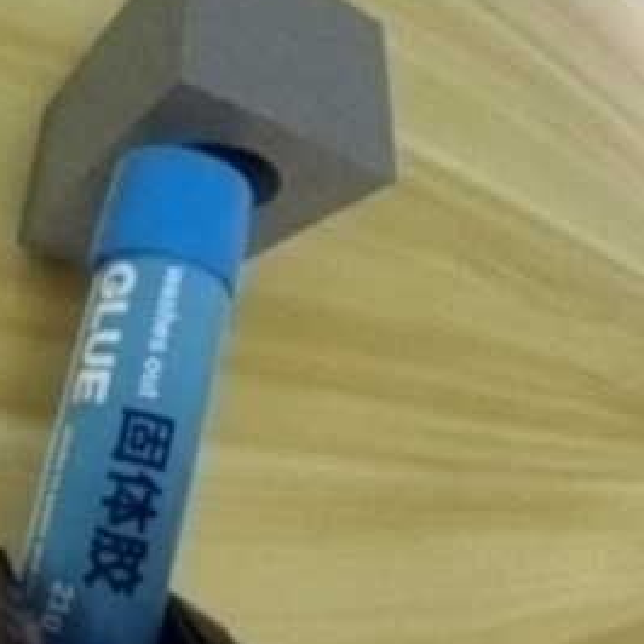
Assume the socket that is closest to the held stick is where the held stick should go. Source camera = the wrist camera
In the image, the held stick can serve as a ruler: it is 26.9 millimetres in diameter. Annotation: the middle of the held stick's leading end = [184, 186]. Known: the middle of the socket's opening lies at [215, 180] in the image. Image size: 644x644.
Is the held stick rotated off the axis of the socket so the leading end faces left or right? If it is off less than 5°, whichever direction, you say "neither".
right
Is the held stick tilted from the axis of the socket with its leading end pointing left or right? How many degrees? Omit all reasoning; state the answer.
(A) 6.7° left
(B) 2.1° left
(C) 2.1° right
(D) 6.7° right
D
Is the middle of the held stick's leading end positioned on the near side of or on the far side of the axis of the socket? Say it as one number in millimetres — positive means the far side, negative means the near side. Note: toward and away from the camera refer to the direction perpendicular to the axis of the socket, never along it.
-14.2
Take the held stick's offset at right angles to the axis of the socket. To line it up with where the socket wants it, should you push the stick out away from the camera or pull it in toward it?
Push out
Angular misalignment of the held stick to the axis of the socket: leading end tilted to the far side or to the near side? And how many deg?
far side, 0.7°
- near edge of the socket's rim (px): [219, 142]
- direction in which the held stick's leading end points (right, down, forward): [0.22, -0.93, 0.29]
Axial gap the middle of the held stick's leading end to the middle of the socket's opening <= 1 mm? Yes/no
no
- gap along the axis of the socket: 10.6 mm
